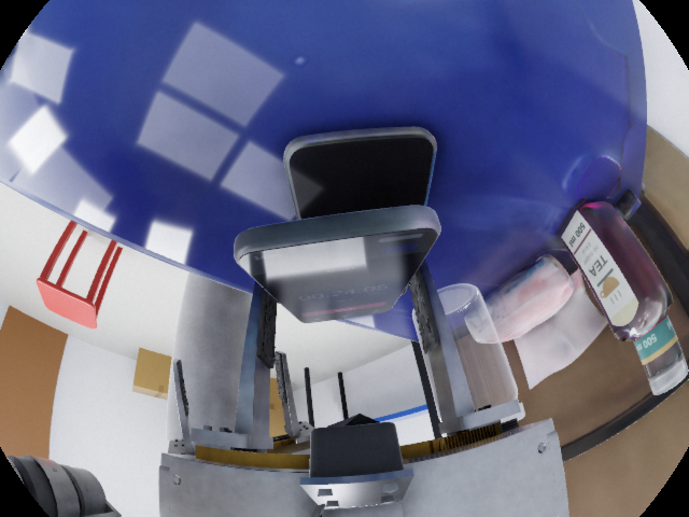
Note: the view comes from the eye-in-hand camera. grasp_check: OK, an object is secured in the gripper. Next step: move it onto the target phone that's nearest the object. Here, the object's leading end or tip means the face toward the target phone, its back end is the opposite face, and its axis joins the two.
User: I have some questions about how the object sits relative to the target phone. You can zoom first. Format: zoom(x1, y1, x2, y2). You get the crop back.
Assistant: zoom(150, 100, 510, 460)
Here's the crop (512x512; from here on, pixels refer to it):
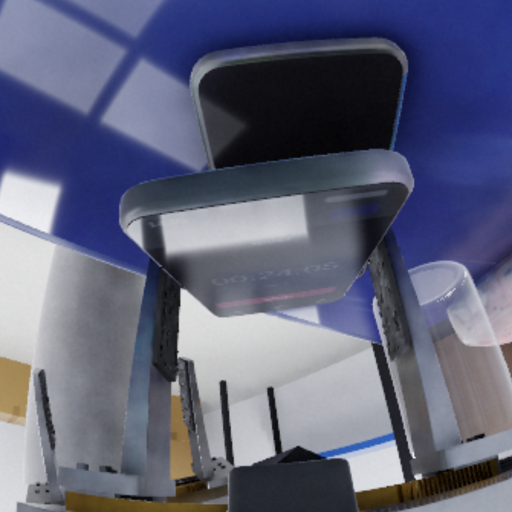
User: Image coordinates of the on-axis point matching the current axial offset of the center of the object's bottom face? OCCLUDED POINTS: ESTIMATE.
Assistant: (317, 257)
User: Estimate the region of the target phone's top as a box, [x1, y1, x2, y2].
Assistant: [186, 47, 412, 298]
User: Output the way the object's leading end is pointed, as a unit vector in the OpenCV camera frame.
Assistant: [-0.14, -0.91, 0.38]
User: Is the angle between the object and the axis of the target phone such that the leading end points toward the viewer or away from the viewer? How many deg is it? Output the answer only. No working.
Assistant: 16.2° toward
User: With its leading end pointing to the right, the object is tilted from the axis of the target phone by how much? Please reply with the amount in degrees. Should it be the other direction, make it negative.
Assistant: 1.7
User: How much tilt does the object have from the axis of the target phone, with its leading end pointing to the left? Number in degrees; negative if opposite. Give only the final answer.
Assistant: -1.7
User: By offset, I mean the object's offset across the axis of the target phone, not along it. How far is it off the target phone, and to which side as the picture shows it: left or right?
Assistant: 18.4 mm to the left
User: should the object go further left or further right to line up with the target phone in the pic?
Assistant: further right
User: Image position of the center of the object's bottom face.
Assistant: (272, 257)
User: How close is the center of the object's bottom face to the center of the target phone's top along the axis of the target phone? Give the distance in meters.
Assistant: 0.0291 m
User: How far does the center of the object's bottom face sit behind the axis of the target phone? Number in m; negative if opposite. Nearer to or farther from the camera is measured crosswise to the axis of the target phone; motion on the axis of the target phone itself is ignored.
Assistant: -0.0068
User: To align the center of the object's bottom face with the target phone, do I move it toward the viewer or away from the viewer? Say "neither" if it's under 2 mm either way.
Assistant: away
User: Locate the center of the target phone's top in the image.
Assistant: (305, 207)
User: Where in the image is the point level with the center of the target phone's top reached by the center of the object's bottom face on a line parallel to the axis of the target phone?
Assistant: (264, 205)
